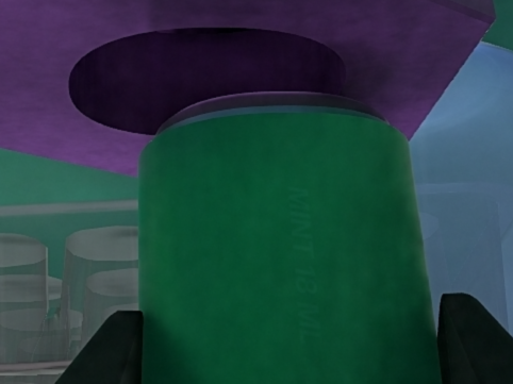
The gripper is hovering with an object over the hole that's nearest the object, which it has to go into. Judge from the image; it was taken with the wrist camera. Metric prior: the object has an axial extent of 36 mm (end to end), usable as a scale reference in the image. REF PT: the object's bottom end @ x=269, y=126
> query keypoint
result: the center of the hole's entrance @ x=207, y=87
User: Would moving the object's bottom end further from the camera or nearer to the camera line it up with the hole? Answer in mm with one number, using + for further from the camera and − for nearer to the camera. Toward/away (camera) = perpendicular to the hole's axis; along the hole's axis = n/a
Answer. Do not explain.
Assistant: -3.7
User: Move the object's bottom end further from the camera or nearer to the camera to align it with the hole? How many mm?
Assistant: nearer, 3.7 mm
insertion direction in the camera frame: [-0.04, -0.86, 0.52]
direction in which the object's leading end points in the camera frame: [-0.04, -0.86, 0.51]
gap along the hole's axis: 3.6 mm
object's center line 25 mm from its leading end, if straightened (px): x=286, y=349
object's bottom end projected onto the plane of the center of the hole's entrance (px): x=267, y=97
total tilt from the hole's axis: 0°
